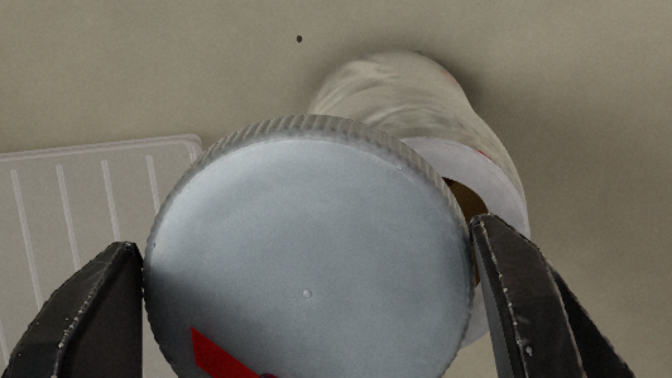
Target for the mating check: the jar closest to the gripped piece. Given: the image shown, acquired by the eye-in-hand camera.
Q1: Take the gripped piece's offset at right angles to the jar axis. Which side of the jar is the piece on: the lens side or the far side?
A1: the lens side

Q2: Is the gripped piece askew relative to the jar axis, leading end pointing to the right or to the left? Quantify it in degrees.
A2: 4° right

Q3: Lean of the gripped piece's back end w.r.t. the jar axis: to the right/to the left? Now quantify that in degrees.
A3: 4° left

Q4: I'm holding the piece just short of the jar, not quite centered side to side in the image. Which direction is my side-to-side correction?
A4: Rightward.

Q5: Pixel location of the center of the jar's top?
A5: (418,257)

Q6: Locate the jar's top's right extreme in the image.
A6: (530,245)

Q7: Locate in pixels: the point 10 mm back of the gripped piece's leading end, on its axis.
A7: (307,295)

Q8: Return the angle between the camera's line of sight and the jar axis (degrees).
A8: 21

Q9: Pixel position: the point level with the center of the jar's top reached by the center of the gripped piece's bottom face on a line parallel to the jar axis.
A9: (317,208)
